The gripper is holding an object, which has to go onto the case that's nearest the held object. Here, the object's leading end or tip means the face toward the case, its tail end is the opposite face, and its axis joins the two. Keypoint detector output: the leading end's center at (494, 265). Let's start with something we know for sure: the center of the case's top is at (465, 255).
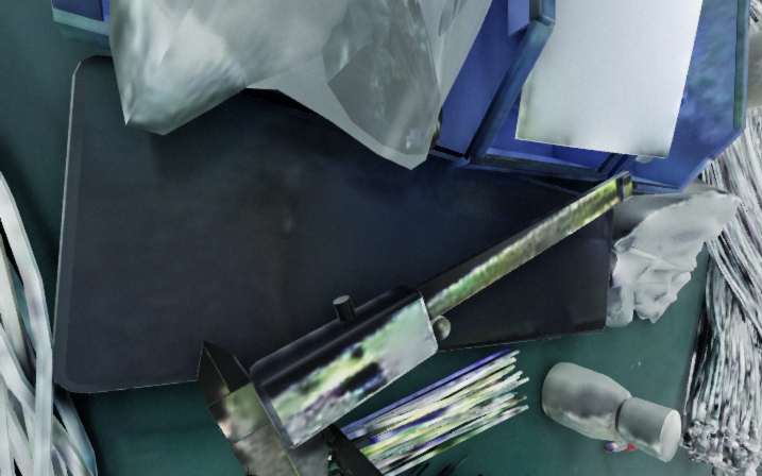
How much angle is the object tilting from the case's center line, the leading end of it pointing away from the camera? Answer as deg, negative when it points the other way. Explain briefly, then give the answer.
If it were straight, the object would be seen about 47° from end-on
It's seen about 47° from end-on
Its tail end leans 47 - 47 = 0°
Final answer: 0
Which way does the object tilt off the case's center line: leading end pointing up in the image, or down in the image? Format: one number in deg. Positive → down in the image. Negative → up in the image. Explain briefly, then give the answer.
Leading end at (494, 265)
10 mm back along its center line: (510, 269)
If it were straight, that would be at (511, 267)
The difference has a component of 2.0 px down in the image
At about 2.21 px/mm, that's 2.0 / 2.21 = 0.9 mm
Its tail end leans asin(0.9 / 10) = 5° that way, so its leading end points up in the image
Final answer: -5
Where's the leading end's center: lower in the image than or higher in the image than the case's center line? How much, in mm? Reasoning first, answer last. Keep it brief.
Leading end at (494, 265), case at (465, 255)
Gap along the axis ≈ 20.7 mm
Pushed straight on, it lands at (464, 263)
Its miss has a component of 8.0 px down in the image
Scale that way ≈ 1.88 px/mm
Offset = 8.0 / 1.88 = 4.3 mm
Final answer: lower, 4.3 mm
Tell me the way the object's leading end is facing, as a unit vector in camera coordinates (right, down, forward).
[-0.52, -0.13, 0.85]
